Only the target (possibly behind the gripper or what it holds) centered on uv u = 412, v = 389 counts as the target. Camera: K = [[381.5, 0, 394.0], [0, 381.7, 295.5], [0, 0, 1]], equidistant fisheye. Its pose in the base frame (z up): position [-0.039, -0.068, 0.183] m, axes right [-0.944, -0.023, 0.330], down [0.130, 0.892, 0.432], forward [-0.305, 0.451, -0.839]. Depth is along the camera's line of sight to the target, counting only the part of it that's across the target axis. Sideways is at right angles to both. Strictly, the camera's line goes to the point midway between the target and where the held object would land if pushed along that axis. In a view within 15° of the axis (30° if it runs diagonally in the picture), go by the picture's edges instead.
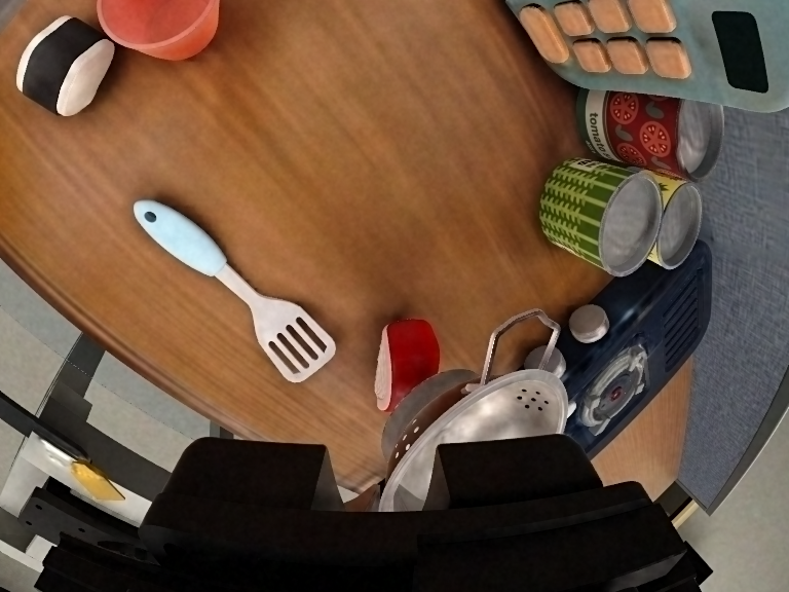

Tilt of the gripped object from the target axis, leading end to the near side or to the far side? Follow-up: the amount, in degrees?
Far side, 1°
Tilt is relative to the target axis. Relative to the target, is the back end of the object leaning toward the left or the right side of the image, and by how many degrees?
Toward the right side, 9 degrees
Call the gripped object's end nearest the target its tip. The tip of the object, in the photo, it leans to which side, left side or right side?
left
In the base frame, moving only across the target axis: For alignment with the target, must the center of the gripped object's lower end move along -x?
No
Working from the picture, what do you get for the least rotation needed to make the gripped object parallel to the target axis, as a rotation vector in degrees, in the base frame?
[-5, 8, 0]
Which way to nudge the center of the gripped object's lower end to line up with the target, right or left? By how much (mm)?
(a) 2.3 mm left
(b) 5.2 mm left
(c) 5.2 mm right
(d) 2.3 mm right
a
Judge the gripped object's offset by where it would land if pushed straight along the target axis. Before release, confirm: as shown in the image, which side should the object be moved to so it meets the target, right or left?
Left
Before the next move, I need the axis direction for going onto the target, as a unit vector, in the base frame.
[0.00, 0.00, -1.00]
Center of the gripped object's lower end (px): (437, 422)
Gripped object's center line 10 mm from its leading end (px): (449, 435)
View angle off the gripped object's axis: 52°
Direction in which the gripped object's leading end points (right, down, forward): [-0.46, -0.33, 0.82]
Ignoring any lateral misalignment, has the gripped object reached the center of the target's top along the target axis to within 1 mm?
No
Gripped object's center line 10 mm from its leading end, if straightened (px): (446, 437)
